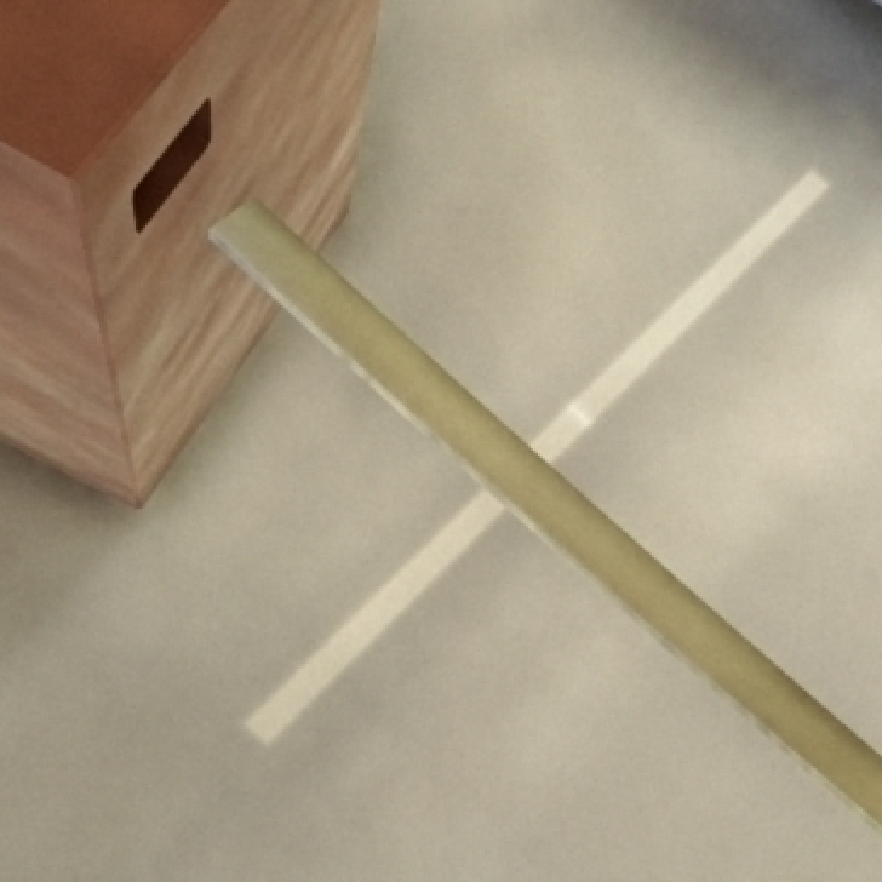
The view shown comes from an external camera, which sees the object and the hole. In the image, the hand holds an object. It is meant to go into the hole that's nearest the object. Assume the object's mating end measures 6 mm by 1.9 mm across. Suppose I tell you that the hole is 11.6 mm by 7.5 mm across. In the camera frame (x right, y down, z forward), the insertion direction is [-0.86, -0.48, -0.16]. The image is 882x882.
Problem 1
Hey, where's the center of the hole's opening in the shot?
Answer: (173, 166)
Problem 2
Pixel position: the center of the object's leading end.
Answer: (230, 216)
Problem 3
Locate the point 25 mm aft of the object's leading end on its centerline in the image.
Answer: (454, 402)
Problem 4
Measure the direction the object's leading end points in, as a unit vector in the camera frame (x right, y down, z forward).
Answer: [-0.76, -0.64, -0.06]
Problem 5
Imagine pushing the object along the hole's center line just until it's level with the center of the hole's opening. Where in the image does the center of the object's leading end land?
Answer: (171, 183)
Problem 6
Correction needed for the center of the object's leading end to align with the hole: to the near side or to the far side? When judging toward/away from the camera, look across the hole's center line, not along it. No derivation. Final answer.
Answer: Near side
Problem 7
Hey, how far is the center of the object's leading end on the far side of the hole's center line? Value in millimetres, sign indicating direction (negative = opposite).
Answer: 1.7
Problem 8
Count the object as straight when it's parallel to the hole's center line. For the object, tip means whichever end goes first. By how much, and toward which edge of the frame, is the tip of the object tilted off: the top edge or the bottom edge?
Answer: 11.1° toward the top edge
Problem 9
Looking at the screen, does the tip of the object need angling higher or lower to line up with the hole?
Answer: Lower
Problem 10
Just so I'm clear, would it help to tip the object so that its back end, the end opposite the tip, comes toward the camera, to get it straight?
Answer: No
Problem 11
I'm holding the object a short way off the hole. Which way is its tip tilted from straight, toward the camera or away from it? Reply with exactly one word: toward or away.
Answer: away
